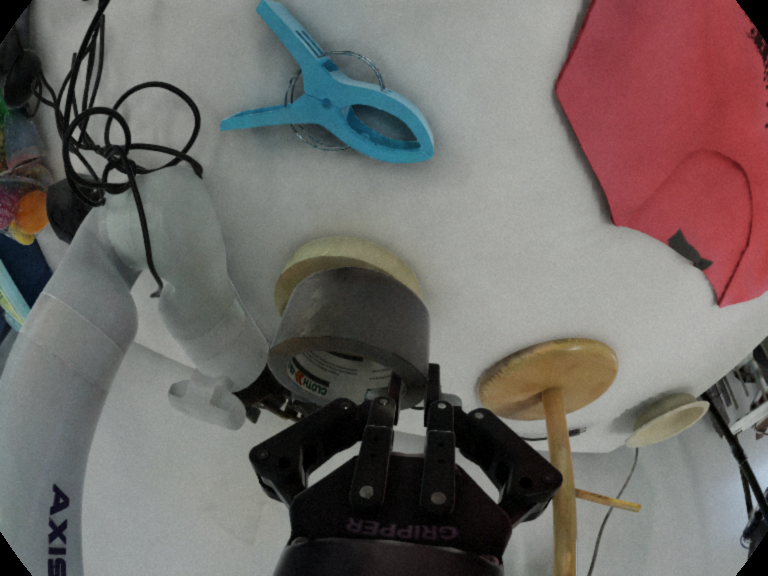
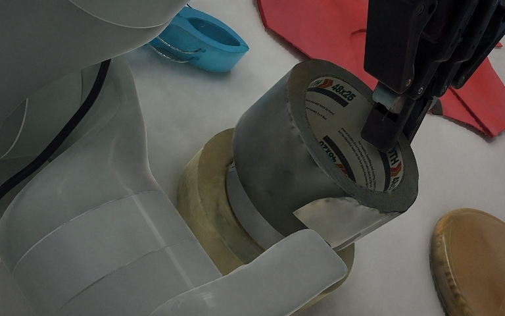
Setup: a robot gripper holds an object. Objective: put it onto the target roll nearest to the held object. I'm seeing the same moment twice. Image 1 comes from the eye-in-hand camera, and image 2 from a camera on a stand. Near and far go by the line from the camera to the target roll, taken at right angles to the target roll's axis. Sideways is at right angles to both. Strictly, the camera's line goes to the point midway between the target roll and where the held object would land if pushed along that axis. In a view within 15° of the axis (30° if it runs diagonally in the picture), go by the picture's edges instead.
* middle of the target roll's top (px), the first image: (344, 317)
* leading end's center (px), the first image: (358, 319)
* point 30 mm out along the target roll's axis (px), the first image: (335, 348)
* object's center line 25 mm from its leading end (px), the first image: (352, 349)
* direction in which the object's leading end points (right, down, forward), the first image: [0.12, -0.72, 0.68]
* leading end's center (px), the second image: (298, 175)
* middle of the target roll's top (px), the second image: (281, 205)
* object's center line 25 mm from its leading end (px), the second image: (325, 154)
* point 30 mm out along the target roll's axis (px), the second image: (312, 178)
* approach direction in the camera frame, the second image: [-0.56, 0.56, 0.61]
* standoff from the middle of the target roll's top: 11.6 mm
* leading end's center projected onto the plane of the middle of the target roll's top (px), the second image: (287, 186)
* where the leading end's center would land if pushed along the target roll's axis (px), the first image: (361, 308)
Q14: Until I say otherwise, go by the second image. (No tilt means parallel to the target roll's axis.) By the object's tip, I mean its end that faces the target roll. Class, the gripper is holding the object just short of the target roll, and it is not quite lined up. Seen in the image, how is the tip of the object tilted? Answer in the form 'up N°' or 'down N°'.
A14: up 4°
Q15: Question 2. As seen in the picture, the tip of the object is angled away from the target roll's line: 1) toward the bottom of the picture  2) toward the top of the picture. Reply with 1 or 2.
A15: 2
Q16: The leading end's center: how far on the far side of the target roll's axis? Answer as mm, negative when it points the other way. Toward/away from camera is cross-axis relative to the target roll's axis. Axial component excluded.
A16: 17.2
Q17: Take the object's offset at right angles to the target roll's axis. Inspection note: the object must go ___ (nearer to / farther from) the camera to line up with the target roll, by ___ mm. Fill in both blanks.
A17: Nearer to, 17.2 mm
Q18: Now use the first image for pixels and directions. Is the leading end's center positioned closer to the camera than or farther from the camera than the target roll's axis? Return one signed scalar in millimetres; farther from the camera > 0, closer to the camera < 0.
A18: -15.2
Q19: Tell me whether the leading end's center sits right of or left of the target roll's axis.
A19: right
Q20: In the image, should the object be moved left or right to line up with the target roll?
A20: Left
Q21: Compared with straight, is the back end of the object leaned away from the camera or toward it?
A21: Away from the camera
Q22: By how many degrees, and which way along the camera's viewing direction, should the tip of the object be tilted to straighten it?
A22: 3° away from the camera
